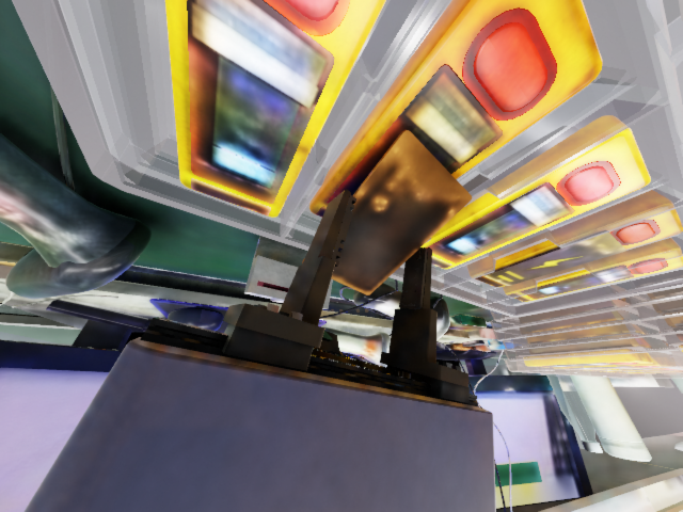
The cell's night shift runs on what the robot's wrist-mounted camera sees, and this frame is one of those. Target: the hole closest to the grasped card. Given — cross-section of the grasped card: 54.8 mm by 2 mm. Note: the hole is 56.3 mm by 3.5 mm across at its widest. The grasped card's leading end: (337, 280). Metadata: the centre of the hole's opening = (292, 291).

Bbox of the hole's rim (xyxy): [262, 282, 317, 299]
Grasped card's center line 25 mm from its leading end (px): (361, 254)
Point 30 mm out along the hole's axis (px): (304, 288)
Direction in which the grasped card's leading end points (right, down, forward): [-0.60, 0.69, 0.42]
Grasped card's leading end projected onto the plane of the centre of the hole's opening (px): (292, 290)
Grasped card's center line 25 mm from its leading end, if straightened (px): (361, 275)
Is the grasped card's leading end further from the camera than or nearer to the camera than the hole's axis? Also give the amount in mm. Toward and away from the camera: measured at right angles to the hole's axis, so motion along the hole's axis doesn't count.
0.5 mm further
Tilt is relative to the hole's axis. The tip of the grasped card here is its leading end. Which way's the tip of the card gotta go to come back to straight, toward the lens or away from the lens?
Away
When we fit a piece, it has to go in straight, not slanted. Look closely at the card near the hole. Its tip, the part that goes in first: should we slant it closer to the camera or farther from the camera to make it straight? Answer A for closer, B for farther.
B
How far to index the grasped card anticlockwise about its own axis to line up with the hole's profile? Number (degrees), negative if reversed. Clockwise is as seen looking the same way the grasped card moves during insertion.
7
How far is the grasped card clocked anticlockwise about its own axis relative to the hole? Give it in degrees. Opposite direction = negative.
-7
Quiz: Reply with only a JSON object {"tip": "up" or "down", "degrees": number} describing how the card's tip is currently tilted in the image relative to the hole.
{"tip": "down", "degrees": 30}
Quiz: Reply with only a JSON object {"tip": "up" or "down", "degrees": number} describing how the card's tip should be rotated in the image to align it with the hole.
{"tip": "up", "degrees": 30}
